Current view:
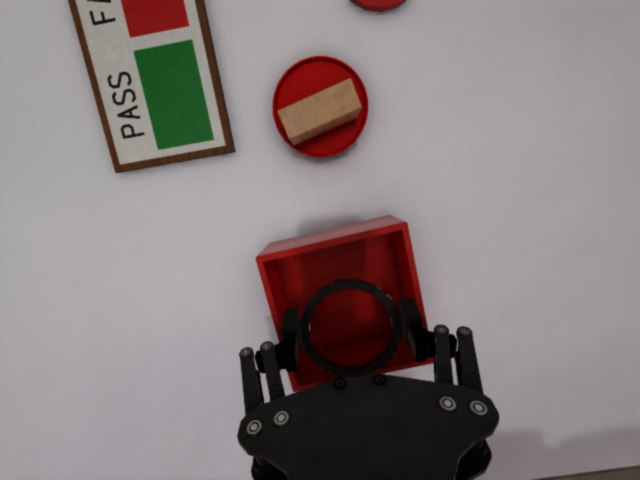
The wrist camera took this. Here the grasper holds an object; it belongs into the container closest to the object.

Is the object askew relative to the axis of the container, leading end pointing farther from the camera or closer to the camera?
Farther
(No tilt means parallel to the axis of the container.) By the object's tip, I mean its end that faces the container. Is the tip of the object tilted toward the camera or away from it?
away
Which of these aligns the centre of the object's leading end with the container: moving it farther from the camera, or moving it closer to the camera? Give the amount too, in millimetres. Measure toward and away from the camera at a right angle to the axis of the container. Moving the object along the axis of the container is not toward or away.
4 mm closer
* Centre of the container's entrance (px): (347, 311)
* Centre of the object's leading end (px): (350, 326)
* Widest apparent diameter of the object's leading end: 99 px
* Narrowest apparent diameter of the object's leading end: 94 px
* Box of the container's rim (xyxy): [262, 229, 428, 387]
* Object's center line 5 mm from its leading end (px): (350, 329)
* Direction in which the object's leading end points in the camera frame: [0.04, -0.10, 0.99]
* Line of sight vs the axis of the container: 23°
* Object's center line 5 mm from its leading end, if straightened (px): (351, 330)
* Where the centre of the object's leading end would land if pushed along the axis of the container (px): (349, 318)
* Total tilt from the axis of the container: 5°
